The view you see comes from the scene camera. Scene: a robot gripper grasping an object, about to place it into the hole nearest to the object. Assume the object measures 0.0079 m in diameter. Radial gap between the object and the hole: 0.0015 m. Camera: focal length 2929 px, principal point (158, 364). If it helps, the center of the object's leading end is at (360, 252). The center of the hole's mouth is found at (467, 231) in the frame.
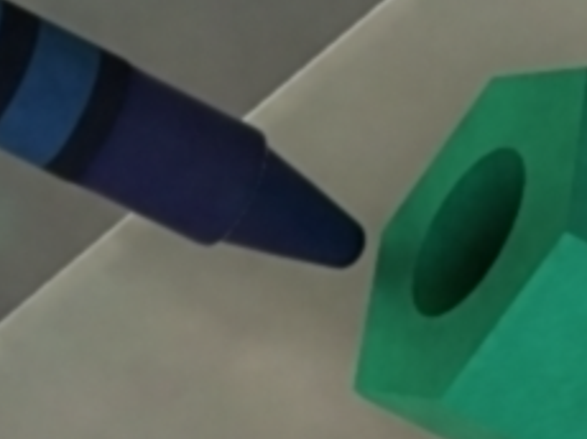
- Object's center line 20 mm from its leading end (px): (72, 109)
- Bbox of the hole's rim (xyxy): [412, 147, 525, 316]
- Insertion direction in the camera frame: [0.84, 0.42, 0.33]
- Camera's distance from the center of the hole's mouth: 17.0 cm
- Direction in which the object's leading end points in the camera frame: [0.86, 0.40, 0.32]
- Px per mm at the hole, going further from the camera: 6.9
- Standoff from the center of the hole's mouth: 1.8 mm
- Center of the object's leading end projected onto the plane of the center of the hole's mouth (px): (384, 265)
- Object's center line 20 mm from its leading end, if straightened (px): (77, 102)
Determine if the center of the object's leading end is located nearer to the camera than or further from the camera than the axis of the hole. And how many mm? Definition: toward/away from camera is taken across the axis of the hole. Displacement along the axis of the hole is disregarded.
Further, 8.8 mm
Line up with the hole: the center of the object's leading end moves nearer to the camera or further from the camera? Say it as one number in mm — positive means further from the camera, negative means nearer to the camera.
-8.8
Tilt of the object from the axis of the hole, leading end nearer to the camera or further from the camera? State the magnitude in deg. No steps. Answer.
Nearer, 1°
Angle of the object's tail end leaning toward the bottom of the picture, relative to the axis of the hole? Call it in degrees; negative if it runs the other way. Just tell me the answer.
1
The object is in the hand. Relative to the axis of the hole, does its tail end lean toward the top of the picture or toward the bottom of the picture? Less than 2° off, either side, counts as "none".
none
